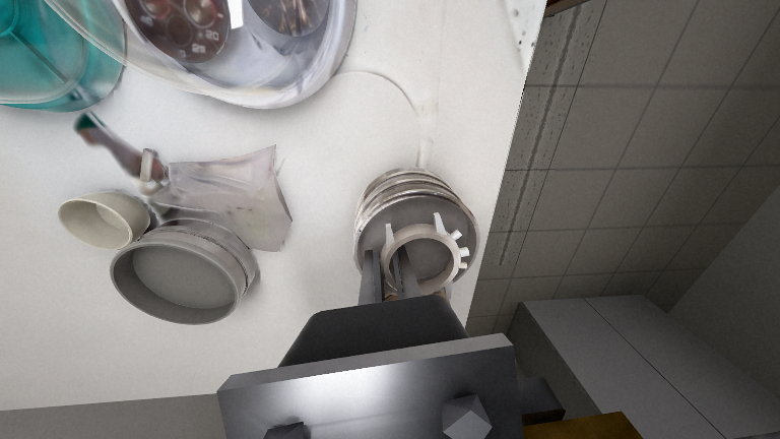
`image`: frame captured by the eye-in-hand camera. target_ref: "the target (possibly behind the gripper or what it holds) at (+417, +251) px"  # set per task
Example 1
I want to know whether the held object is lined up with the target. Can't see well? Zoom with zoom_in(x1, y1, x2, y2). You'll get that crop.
zoom_in(310, 140, 530, 360)
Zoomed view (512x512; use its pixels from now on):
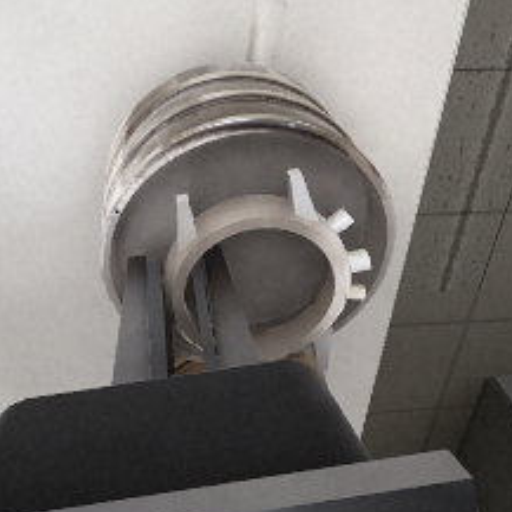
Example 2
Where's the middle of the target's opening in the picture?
[249, 260]
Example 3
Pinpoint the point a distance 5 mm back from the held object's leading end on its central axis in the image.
[256, 283]
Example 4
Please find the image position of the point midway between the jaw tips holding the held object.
[178, 280]
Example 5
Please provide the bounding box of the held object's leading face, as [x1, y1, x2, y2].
[165, 191, 338, 338]
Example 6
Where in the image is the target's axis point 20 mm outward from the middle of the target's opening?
[267, 321]
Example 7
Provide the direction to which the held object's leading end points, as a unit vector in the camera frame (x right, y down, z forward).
[-0.07, -0.44, 0.90]
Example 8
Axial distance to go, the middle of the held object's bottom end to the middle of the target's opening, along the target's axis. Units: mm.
2.9 mm
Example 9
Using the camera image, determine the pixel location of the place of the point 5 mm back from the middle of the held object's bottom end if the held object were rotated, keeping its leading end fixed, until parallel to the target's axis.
[256, 284]
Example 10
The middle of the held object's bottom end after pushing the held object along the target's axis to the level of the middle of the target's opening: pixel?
[250, 262]
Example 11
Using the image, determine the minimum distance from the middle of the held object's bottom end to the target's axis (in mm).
0.5
